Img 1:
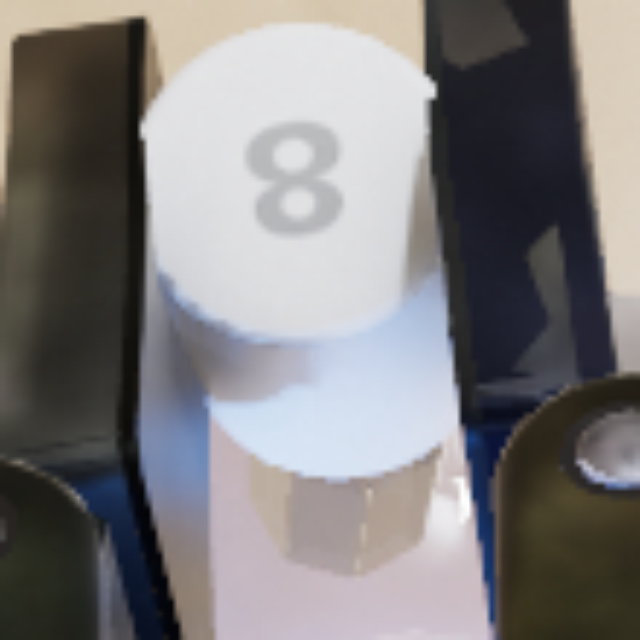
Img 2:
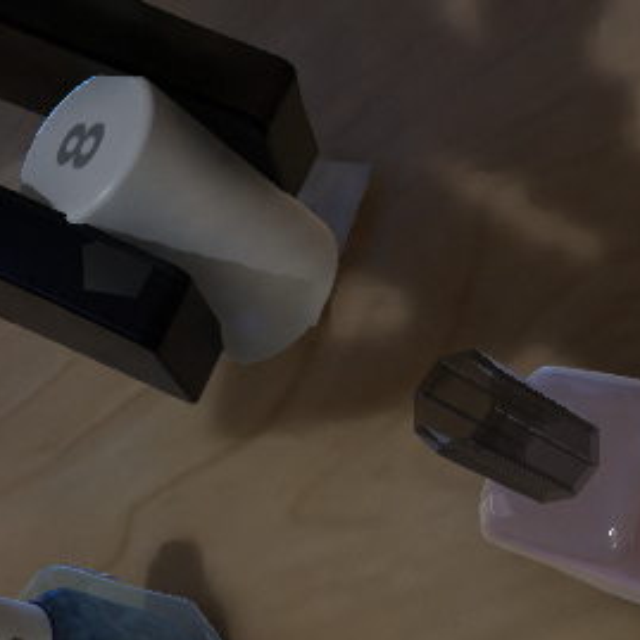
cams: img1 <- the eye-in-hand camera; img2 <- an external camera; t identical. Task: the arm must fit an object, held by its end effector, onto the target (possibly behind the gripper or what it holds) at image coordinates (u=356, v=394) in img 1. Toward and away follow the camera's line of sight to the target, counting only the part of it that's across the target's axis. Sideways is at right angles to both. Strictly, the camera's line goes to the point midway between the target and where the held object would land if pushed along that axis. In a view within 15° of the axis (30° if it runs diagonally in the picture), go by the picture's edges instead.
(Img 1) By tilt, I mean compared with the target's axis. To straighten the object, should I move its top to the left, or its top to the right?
Top to the right
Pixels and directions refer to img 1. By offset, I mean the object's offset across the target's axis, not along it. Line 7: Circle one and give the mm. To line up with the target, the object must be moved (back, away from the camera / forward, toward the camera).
Back, away from the camera, 4 mm
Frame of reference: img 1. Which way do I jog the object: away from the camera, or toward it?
away
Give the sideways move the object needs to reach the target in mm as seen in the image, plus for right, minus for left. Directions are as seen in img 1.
+1 mm
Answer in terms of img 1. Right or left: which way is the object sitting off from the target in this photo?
left
